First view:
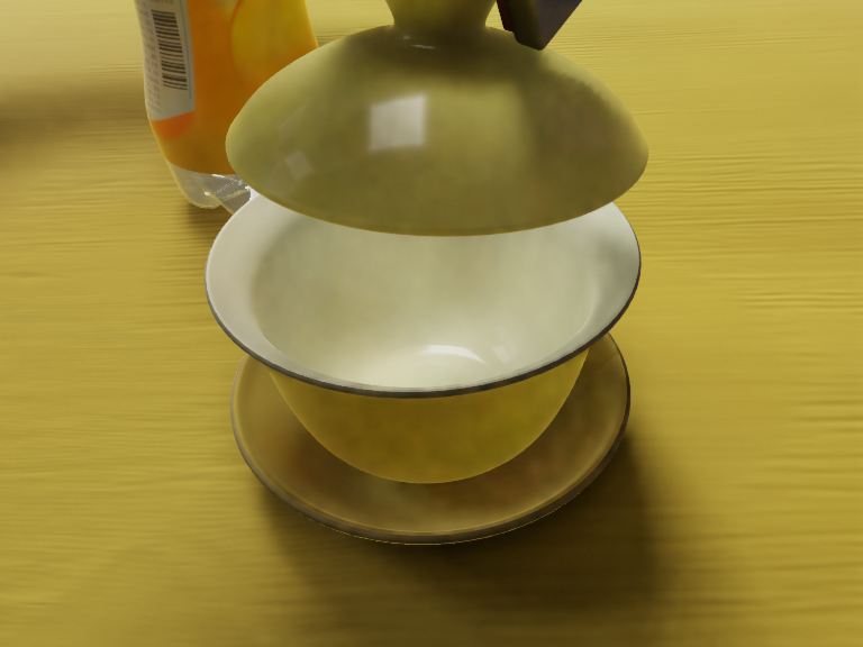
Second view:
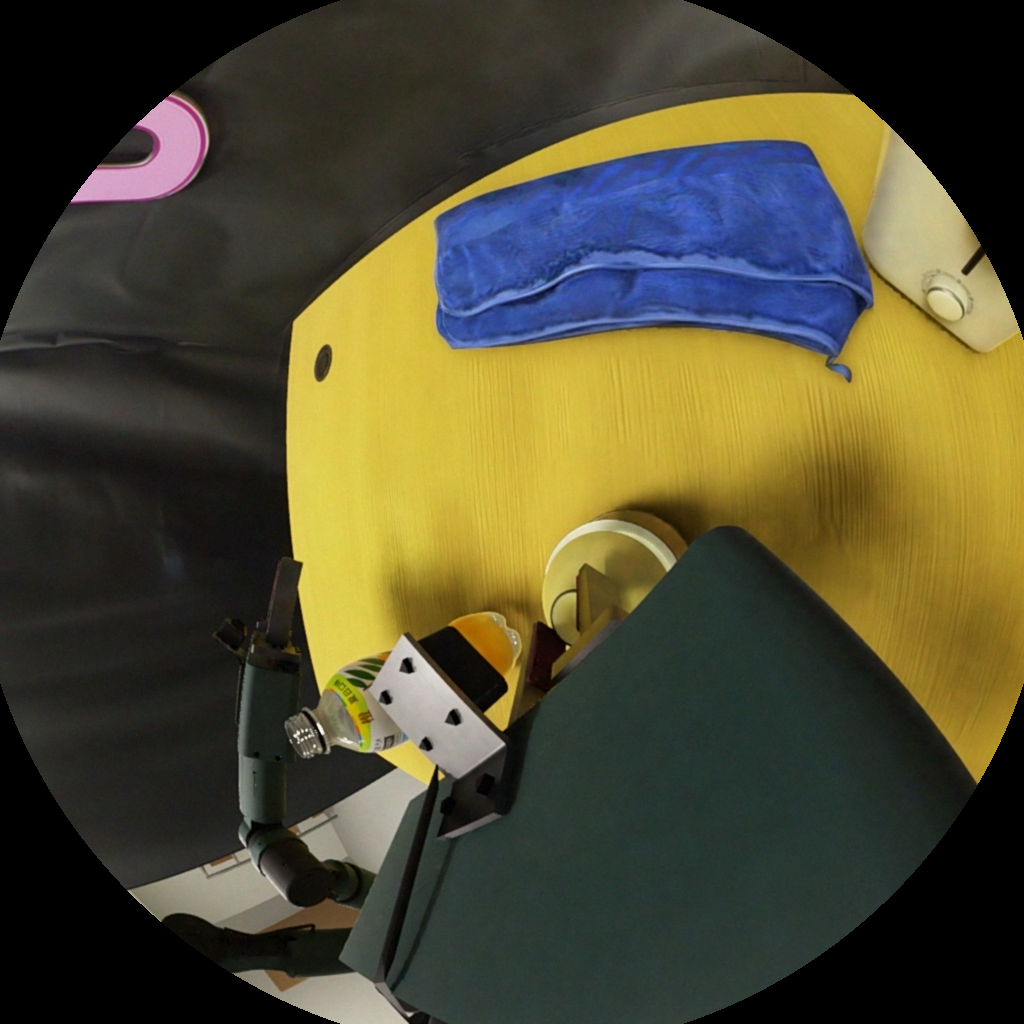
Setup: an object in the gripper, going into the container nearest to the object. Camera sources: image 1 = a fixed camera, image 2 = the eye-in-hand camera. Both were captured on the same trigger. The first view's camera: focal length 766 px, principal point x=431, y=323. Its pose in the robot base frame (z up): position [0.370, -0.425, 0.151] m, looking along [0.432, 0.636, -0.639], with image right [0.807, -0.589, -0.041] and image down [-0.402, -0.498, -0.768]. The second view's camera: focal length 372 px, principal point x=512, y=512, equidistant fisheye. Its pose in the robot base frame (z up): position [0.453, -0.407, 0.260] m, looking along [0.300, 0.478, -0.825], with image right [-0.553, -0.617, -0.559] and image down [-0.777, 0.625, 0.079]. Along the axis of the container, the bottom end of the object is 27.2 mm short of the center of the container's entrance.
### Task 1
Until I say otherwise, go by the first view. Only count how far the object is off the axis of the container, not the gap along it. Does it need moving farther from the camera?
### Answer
Yes.

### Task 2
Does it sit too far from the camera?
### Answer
No.

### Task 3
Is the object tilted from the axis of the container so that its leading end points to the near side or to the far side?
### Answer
Near side

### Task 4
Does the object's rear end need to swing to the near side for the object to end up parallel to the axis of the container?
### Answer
Yes

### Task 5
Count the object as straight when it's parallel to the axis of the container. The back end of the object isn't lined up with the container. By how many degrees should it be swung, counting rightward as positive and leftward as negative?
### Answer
-3.4°

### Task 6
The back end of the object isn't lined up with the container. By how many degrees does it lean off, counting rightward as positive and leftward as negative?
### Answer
+3.4°
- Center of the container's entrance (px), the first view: x=422, y=242
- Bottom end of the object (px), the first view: x=437, y=137
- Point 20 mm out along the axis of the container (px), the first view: x=417, y=156
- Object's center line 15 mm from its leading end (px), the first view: x=439, y=53
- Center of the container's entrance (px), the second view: x=610, y=596
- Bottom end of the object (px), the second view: x=605, y=603
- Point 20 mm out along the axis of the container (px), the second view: x=598, y=606
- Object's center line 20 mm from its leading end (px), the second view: x=587, y=613
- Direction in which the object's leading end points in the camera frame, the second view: [0.62, -0.02, 0.79]
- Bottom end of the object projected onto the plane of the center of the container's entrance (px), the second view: x=621, y=589
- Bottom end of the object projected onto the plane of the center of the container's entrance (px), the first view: x=442, y=259
